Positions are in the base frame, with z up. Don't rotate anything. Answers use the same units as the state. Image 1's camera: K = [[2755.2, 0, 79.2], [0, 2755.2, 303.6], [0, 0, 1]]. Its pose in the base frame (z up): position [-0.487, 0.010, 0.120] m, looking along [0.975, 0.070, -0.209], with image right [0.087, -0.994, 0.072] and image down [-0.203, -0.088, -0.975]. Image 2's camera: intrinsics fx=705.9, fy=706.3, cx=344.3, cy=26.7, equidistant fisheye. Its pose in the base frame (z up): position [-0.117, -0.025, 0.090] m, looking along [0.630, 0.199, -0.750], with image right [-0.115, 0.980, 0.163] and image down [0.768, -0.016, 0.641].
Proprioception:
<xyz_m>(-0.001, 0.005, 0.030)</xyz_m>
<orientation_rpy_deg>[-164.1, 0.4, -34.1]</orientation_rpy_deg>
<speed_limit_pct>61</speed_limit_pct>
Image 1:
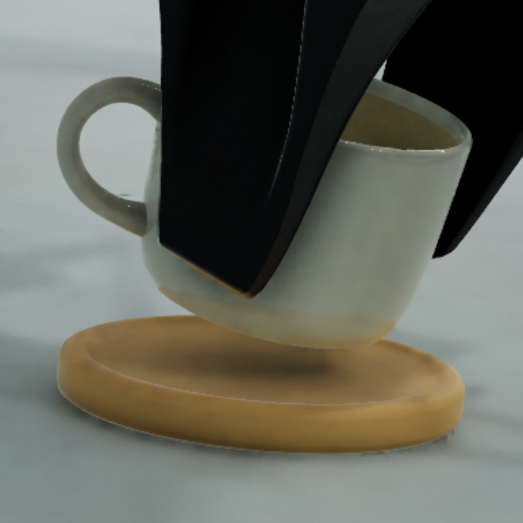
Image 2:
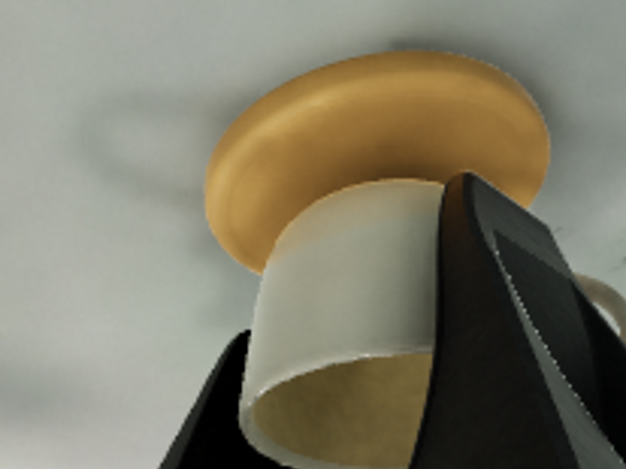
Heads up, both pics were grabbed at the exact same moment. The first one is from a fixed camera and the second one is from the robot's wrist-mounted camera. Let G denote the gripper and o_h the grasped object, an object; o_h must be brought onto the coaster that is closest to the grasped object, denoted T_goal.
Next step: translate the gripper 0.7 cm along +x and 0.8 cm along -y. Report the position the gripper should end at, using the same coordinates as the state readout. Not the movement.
(0.006, -0.003, 0.030)
